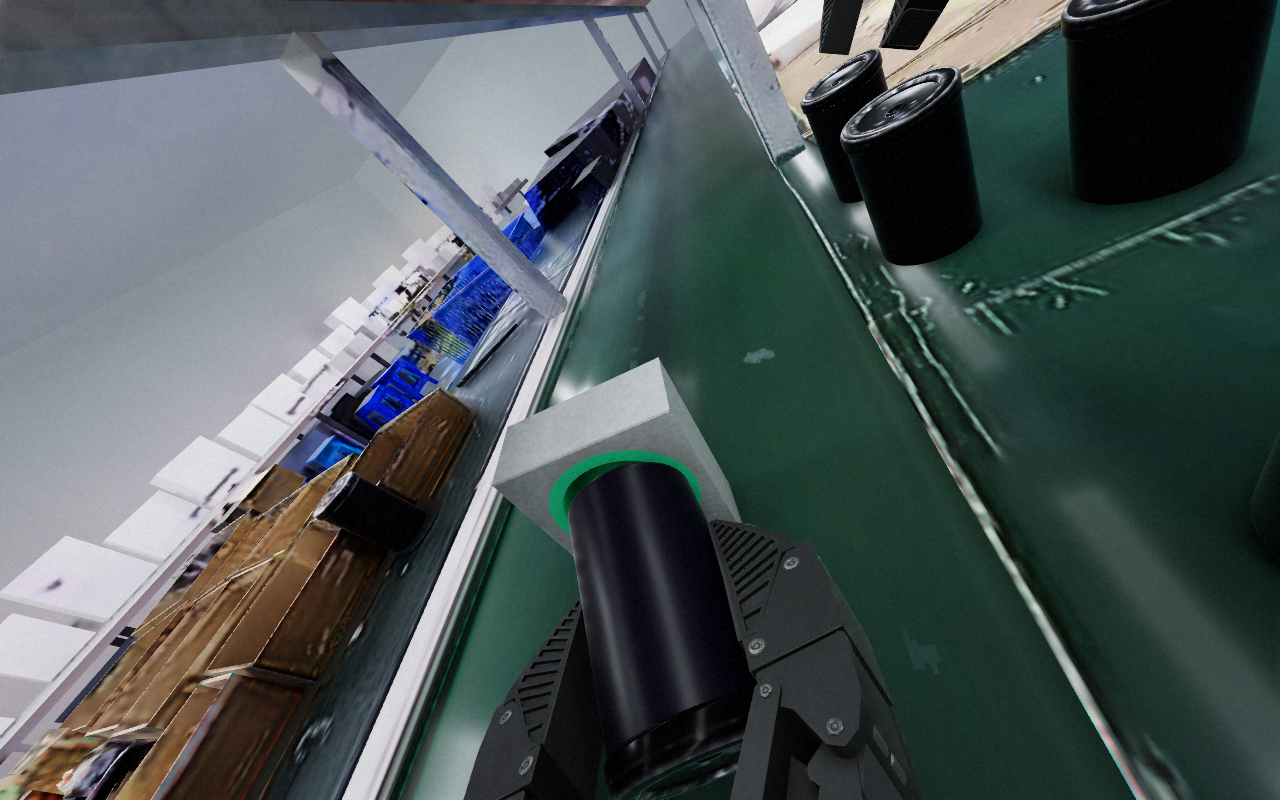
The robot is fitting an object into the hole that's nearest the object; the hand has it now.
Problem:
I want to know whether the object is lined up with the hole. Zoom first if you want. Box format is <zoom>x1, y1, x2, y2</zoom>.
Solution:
<zoom>390, 240, 950, 800</zoom>
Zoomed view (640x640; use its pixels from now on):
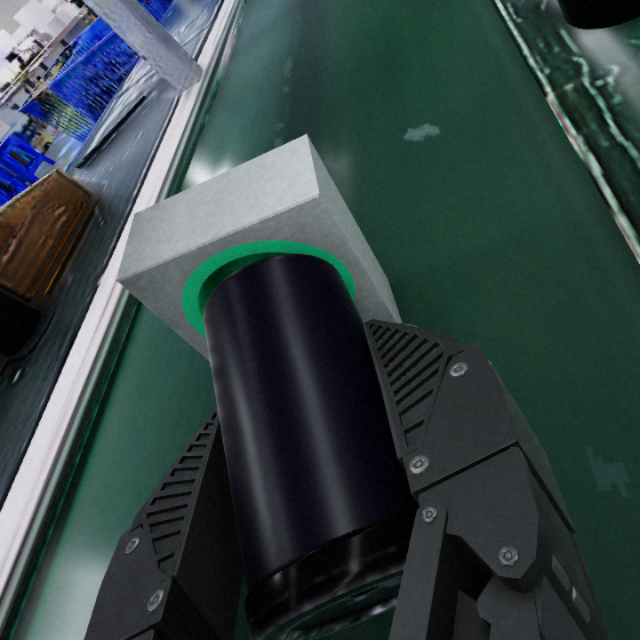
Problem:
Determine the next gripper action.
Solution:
Tilt the object's back end 11° left, pivoting on its leading end. Move the object 2.2 mm left and 8.4 mm away from the camera. Then guide it straight in.
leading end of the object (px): [275, 303]
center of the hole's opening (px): [269, 302]
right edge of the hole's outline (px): [340, 296]
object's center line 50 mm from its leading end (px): [311, 420]
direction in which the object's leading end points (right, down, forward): [-0.27, -0.61, 0.75]
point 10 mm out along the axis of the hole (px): [271, 320]
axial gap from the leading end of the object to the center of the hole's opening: 7.5 mm
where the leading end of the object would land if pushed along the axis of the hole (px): [274, 289]
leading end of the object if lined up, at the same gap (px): [270, 316]
